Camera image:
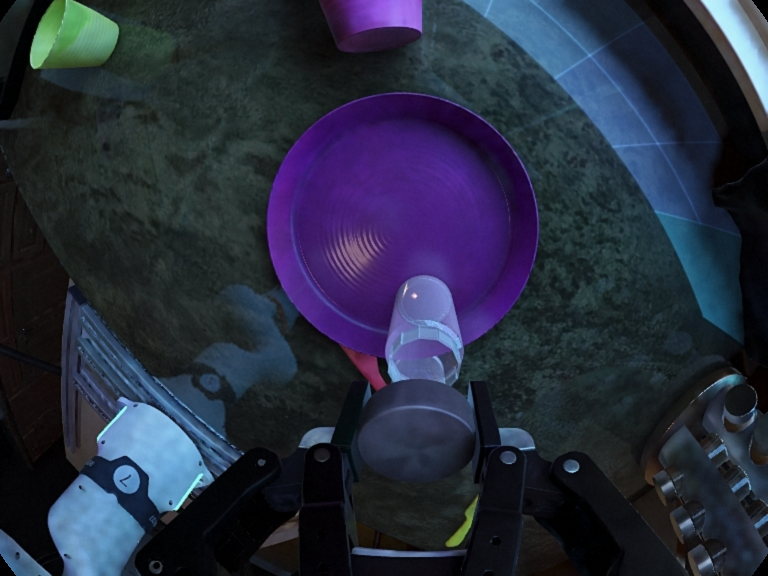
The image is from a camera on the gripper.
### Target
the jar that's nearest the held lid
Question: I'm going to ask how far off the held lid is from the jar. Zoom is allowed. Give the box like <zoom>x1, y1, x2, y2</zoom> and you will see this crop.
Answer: <zoom>330, 340, 520, 530</zoom>
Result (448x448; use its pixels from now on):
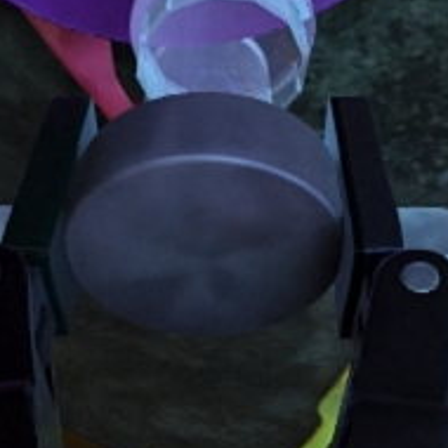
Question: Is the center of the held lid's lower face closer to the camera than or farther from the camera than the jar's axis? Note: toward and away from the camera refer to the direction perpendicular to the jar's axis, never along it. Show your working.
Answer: Leading end at x=207, y=192, jar at x=222, y=67
Gap along the axis ≈ 41.5 mm
Pushed straight on, it lands at x=211, y=56
Its miss has a component of 10.3 px closer to the camera
Scale that way ≈ 3.93 px/mm
Offset = 10.3 / 3.93 = 2.6 mm
=> closer
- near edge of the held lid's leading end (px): x=208, y=90
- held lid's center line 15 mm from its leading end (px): x=203, y=260
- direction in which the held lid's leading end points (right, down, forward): [0.12, -0.36, 0.93]
